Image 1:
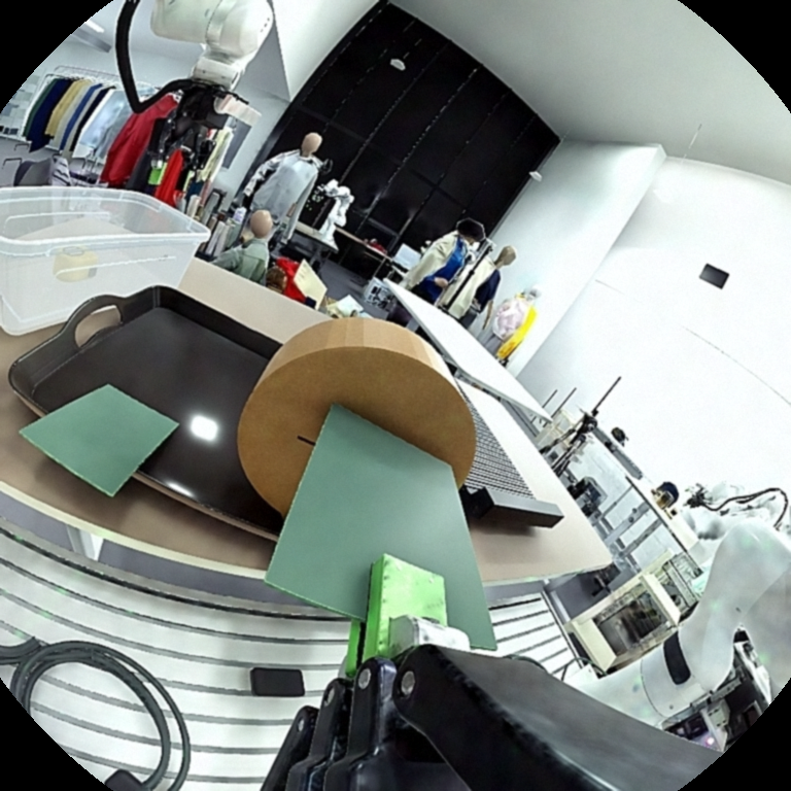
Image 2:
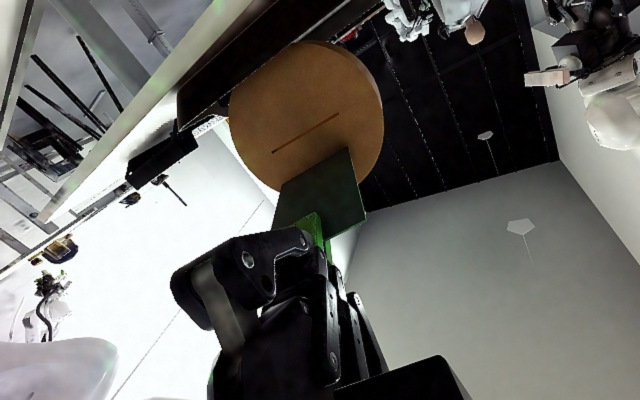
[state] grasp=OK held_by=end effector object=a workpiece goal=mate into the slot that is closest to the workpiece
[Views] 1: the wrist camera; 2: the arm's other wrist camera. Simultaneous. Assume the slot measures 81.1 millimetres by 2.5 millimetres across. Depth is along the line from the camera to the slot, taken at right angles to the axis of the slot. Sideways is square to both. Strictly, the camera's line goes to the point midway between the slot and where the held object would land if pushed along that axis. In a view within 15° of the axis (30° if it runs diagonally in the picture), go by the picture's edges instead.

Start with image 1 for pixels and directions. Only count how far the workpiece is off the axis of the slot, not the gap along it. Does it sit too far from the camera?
No.

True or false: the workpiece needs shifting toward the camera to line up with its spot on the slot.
False

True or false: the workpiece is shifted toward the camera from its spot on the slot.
True

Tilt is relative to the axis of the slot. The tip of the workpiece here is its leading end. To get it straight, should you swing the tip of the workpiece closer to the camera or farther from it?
closer

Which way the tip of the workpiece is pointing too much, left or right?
It points too much to the right.

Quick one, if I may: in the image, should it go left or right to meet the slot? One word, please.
left
